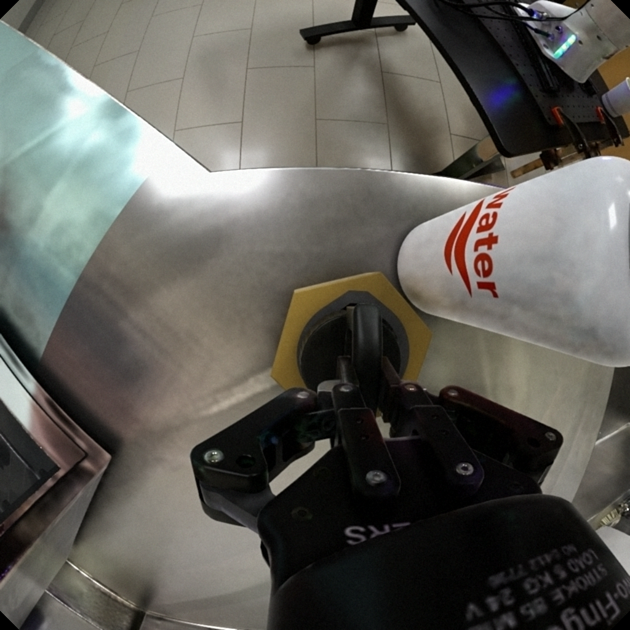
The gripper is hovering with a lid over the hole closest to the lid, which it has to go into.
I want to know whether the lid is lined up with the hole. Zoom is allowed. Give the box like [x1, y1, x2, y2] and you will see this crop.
[260, 260, 440, 440]
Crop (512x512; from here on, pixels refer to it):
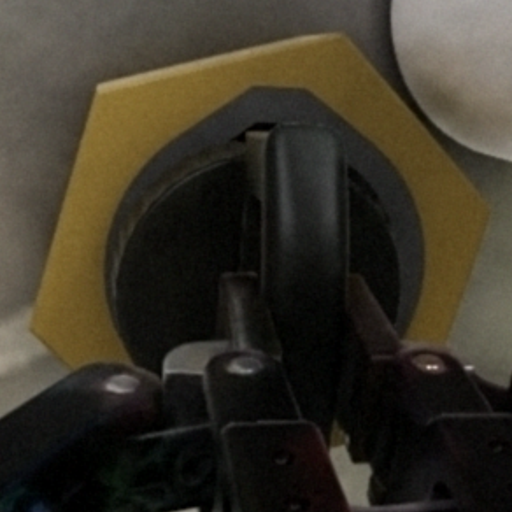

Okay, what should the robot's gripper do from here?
Move the lid 6.8 mm right and 1.0 mm down in the image. Then slide it straight in.

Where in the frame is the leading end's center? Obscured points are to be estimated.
[248, 274]

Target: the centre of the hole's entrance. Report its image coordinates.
[269, 271]

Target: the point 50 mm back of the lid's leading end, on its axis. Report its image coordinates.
[286, 340]

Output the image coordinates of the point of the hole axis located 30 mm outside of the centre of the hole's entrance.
[294, 304]

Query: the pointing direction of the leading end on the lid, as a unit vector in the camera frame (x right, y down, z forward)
[-0.05, -0.13, 0.99]

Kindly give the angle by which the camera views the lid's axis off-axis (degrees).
18 degrees

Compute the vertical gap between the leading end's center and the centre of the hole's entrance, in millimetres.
6.3 mm

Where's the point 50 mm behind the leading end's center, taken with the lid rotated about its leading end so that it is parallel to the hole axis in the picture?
[289, 338]

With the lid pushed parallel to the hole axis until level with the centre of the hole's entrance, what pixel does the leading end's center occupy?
[244, 268]
